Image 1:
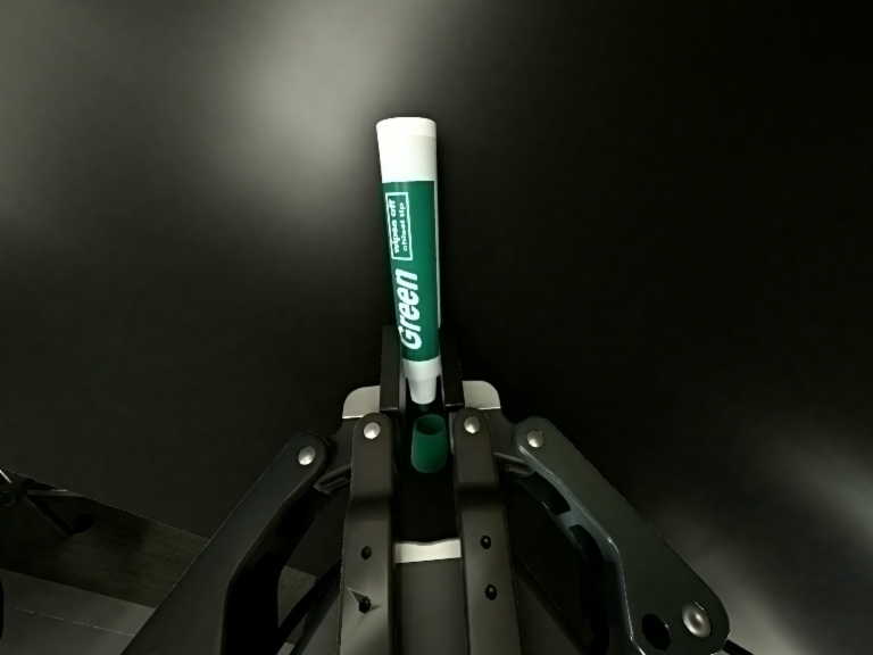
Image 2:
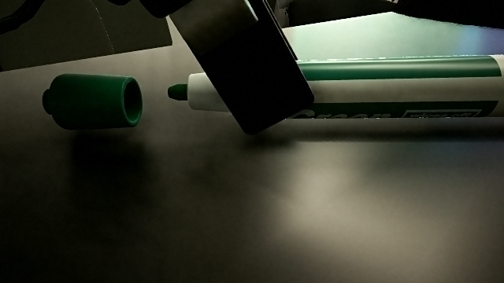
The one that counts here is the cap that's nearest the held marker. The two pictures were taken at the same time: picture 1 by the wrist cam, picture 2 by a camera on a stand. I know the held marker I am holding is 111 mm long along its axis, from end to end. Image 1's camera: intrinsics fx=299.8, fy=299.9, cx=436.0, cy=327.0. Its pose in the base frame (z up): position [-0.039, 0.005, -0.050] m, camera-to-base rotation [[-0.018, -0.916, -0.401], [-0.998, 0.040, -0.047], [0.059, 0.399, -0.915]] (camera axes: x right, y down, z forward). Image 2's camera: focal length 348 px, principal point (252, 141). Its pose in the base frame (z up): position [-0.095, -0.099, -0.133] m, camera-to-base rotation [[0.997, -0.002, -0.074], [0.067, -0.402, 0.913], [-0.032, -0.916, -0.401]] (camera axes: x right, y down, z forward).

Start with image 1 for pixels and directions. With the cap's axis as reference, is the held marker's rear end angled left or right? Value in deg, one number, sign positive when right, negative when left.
-1.0

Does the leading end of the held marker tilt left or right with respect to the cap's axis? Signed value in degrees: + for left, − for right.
-1.0

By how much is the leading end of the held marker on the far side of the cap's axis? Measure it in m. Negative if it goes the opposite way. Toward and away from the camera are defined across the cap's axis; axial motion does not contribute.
-0.0021

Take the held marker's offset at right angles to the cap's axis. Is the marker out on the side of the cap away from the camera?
No

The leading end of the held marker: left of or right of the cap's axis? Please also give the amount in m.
Left, 0.0026 m

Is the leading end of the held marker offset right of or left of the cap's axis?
Left

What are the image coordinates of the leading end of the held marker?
(424, 409)

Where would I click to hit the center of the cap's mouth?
(430, 424)

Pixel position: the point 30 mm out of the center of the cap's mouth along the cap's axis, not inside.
(428, 371)

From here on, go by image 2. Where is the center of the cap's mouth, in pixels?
(132, 101)

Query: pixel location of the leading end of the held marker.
(168, 92)

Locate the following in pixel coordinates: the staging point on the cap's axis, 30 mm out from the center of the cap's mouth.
(228, 100)

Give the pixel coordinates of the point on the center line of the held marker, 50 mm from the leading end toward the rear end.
(329, 89)

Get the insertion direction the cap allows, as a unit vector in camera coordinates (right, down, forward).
[-1.00, 0.00, 0.07]

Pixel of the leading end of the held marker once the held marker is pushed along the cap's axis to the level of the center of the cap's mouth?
(134, 92)

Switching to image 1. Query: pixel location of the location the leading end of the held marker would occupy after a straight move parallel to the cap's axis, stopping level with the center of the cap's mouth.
(425, 427)
